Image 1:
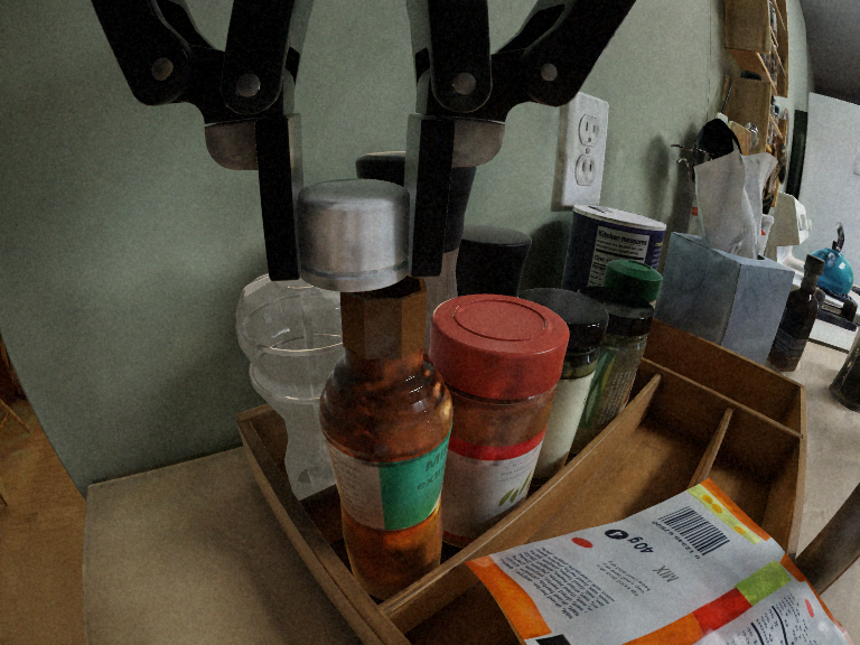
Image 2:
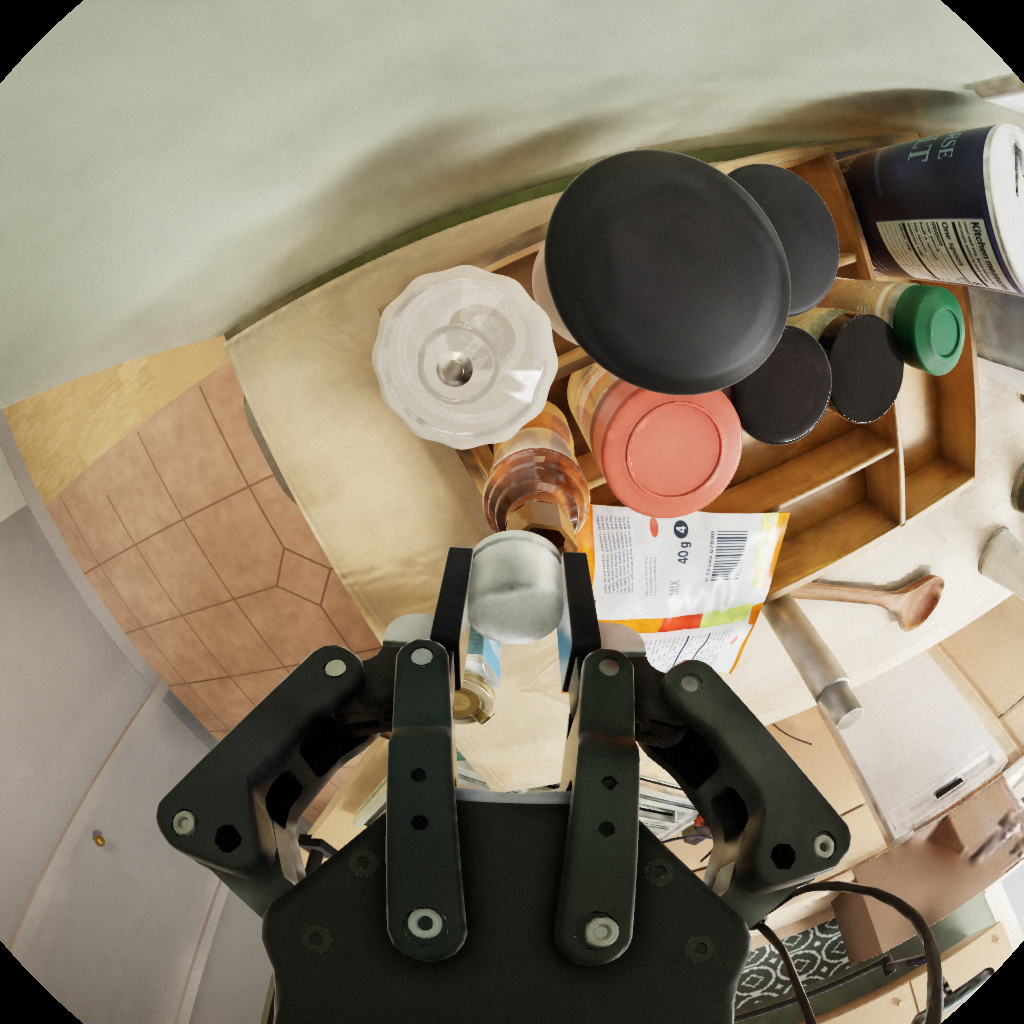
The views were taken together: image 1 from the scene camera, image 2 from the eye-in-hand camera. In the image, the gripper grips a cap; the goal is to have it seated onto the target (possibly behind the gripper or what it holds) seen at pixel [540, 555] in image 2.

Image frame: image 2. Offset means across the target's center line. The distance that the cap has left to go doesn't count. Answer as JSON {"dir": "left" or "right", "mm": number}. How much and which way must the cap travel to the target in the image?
{"dir": "right", "mm": 8}

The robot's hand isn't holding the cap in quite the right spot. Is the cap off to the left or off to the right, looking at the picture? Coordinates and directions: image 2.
It's off to the left.

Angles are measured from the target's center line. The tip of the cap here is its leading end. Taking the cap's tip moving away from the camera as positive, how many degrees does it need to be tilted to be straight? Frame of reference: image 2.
7°

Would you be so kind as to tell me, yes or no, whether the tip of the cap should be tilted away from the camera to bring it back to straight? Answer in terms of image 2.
Yes

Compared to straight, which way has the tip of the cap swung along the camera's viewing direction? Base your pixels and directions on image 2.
Toward the camera
